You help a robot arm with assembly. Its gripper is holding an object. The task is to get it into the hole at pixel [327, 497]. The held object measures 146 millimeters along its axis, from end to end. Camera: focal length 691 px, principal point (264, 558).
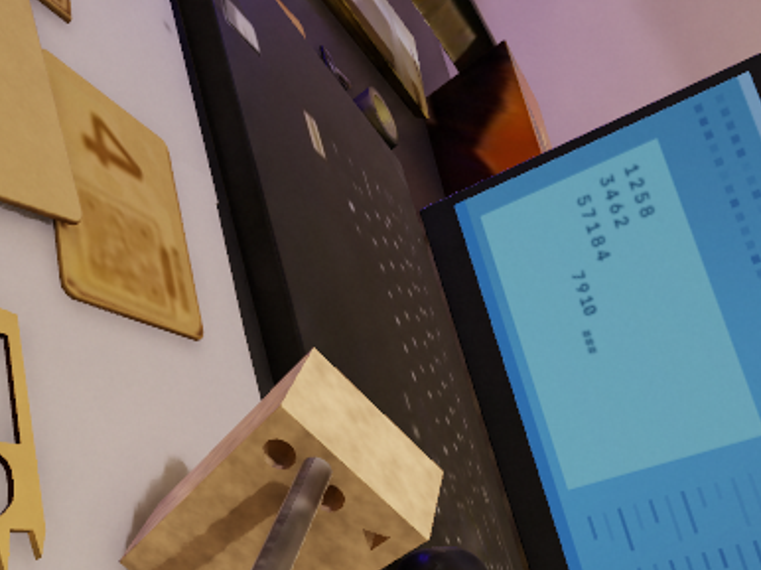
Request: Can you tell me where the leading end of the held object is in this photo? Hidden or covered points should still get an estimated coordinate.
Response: (316, 469)
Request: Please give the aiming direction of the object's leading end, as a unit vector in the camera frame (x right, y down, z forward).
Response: [0.34, -0.73, 0.60]
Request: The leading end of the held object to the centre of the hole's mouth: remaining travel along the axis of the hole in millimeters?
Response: 4.2 mm
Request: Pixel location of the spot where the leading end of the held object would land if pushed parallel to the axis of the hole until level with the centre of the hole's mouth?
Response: (321, 460)
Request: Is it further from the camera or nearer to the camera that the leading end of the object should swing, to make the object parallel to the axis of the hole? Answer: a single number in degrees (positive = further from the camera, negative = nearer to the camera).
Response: +8
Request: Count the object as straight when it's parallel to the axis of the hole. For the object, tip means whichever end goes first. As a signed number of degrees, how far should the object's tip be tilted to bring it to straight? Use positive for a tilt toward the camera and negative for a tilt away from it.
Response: -8°
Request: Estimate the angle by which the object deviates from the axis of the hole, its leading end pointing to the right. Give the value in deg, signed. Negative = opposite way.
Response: +1
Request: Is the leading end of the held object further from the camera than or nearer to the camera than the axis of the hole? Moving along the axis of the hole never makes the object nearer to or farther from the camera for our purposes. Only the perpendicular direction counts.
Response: Nearer
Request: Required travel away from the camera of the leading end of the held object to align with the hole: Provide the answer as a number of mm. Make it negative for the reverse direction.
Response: +10.2
